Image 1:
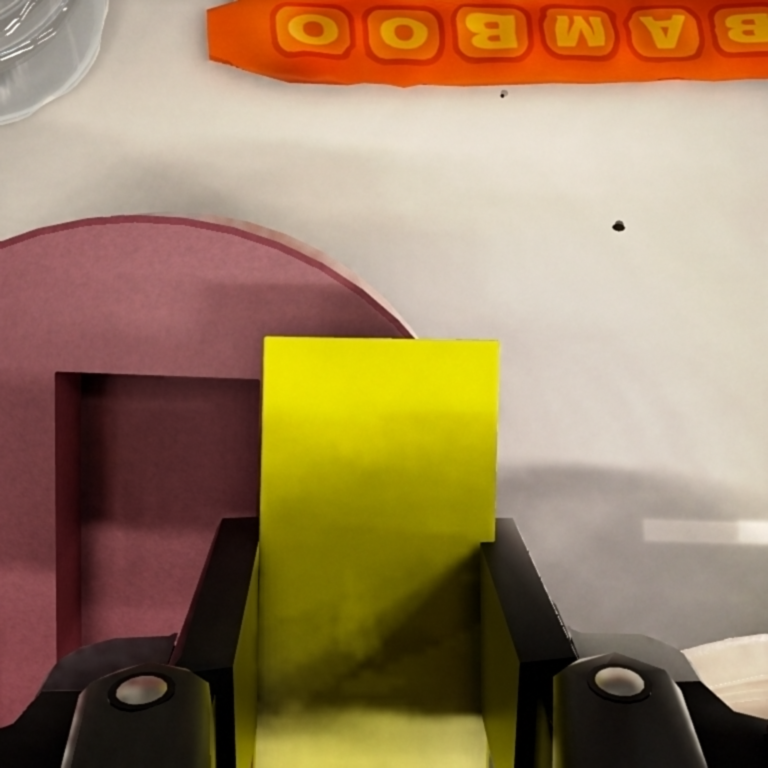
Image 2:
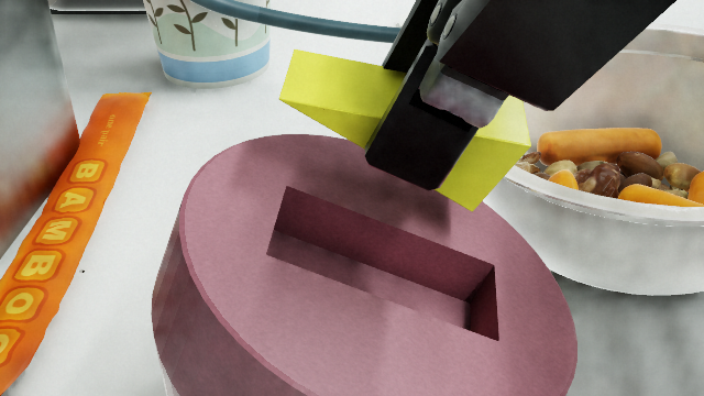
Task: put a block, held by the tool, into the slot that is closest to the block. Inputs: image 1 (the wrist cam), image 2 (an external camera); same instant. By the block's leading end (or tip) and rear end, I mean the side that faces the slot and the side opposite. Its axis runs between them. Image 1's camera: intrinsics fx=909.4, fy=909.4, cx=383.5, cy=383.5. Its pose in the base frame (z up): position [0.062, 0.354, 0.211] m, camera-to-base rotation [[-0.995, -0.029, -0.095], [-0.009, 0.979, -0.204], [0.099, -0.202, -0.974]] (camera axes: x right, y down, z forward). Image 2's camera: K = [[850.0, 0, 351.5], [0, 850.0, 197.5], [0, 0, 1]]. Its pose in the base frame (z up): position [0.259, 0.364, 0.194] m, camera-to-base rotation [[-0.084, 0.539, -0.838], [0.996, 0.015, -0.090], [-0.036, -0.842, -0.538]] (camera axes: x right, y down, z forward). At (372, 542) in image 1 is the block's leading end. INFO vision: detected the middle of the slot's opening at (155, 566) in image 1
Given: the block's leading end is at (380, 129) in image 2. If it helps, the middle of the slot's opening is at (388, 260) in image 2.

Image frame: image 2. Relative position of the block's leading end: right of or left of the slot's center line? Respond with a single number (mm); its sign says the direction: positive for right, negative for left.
-17.5
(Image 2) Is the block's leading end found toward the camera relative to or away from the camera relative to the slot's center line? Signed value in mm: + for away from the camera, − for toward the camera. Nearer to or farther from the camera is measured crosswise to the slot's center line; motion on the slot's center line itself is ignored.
+30.0
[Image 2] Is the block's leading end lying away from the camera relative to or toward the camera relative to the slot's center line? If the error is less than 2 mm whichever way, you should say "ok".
away
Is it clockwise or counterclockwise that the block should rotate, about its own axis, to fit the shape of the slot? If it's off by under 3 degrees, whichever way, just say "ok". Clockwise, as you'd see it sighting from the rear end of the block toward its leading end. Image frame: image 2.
ok
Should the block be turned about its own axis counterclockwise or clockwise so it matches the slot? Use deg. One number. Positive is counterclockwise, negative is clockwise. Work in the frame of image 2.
-2
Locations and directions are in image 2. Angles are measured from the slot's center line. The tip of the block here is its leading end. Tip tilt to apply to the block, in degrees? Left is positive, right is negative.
-11°
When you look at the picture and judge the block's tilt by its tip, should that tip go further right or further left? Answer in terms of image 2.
The tip should go further right.
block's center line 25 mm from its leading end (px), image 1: (382, 662)
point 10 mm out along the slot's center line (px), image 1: (143, 593)
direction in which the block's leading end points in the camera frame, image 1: [-0.06, -0.38, 0.92]
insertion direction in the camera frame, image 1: [-0.07, -0.20, 0.98]
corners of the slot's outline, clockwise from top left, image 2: (286, 185), (494, 265), (499, 341), (265, 254)
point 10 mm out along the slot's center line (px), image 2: (403, 231)
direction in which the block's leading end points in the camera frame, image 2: [-0.53, 0.68, 0.51]
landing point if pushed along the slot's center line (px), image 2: (358, 176)
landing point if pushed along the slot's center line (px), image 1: (367, 502)
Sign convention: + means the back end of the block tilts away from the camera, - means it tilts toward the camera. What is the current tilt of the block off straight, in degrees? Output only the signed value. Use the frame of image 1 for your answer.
+11
